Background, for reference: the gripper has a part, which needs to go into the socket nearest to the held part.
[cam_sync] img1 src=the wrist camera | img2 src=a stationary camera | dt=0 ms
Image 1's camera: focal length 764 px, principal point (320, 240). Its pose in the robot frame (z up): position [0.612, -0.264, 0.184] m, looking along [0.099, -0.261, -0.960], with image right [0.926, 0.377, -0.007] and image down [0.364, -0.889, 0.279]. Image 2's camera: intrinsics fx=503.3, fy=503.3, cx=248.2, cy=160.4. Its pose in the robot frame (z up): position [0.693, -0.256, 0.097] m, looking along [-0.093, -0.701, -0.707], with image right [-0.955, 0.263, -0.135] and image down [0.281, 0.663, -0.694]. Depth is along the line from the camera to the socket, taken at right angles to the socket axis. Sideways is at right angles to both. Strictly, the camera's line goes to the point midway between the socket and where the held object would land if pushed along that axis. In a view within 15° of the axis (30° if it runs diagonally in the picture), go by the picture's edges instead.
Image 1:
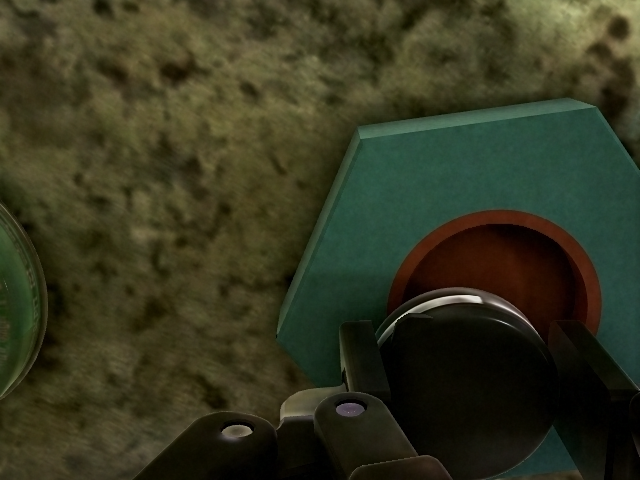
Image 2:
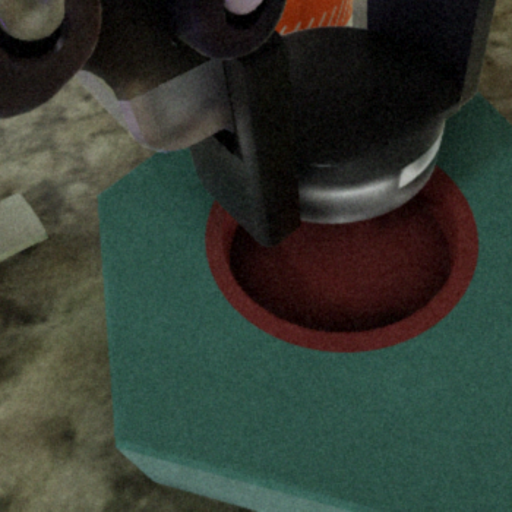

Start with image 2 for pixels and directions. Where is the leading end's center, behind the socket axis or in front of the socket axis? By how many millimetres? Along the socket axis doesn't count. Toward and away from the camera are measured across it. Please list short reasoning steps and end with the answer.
Image 2: leading end at (329, 142), socket at (335, 222)
Image 1: leading end at (453, 371), socket at (493, 313)
Let g be the gap along the axis, d the offset away from image 2's camera, and s the offset to the right in image 2
s ≈ -0.7 mm
In image 2 it looks 15.7 mm out along the axis: 0.6 g + 0.8 d = 15.7
In image 1 it looks -14.0 mm across the axis (right is positive): -0.96 d - 0.28 s = -14.0
Solving: g = 6.4 mm, d = 14.8 mm
Final answer: 14.8 mm behind

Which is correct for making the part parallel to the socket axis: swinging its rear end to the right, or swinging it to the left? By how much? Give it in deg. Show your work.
Leading end at (329, 142)
10 mm back along its center line: (329, 103)
If it were straight, that would be at (328, 102)
The difference has a component of 0.8 px to the right
At about 5.56 px/mm, that's 0.8 / 5.56 = 0.1 mm
Its rear end leans asin(0.1 / 10) = 1° that way, so its leading end points to the left
Final answer: 1 degree left

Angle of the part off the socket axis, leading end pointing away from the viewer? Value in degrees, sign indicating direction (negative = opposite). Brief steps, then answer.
If it were straight, the part would be seen about 46° from end-on
It's seen about 45° from end-on
Its rear end leans 46 - 45 = 1° toward the viewer, so its leading end points away from the viewer
Final answer: 1
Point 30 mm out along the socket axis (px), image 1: (527, 372)
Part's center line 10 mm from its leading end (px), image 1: (461, 391)
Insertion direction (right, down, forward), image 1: [0.01, -0.28, 0.96]
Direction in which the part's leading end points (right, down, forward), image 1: [0.01, -0.26, 0.97]
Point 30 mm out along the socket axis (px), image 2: (332, 94)
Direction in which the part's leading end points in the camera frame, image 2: [0.12, 0.69, 0.72]
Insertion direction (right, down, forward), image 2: [0.14, 0.69, 0.71]
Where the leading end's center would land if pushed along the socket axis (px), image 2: (330, 164)
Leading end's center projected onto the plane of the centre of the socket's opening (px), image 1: (449, 358)

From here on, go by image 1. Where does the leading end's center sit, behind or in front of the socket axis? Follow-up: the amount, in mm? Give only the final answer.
6.0 mm behind

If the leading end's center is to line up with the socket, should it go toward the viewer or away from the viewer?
Toward
